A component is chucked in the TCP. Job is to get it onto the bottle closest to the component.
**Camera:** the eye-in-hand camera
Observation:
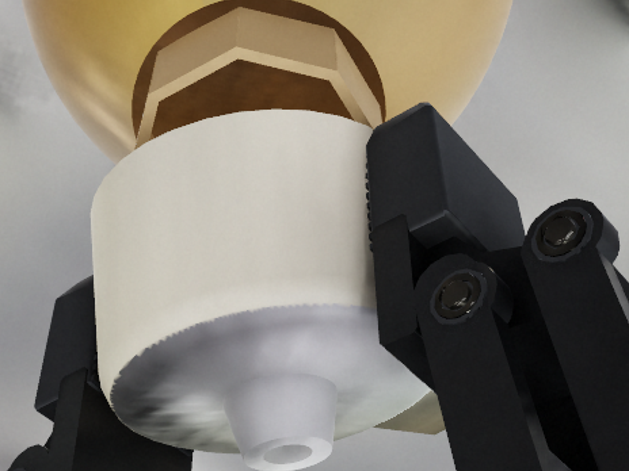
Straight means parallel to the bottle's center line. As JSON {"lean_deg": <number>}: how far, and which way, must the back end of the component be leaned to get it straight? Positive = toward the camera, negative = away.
{"lean_deg": 26.3}

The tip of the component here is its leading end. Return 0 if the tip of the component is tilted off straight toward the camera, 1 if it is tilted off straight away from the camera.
0

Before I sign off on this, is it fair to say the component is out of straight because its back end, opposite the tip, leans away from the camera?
Yes

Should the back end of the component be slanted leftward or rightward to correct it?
It should be slanted leftward.

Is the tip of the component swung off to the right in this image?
No.
